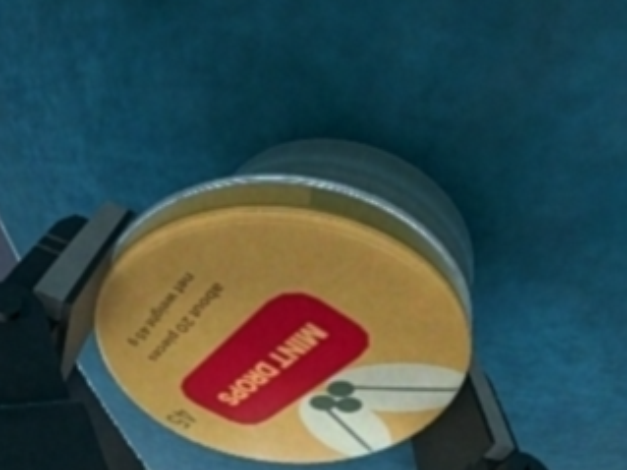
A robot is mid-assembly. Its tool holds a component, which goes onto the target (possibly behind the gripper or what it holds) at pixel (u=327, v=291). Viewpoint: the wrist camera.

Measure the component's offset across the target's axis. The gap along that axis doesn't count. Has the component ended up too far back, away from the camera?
No

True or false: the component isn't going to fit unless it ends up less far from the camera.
False

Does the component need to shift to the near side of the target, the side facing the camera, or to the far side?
far

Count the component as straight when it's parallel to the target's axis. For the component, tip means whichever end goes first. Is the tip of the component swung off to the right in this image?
No.

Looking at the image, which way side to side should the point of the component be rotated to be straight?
Right

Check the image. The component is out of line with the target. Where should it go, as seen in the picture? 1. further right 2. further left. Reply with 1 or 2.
1

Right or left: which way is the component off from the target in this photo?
It's off to the left.

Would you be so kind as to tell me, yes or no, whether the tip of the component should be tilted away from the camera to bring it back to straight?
No

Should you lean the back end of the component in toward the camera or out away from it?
away

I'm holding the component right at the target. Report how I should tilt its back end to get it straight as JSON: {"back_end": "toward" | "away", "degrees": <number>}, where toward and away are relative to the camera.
{"back_end": "away", "degrees": 8}
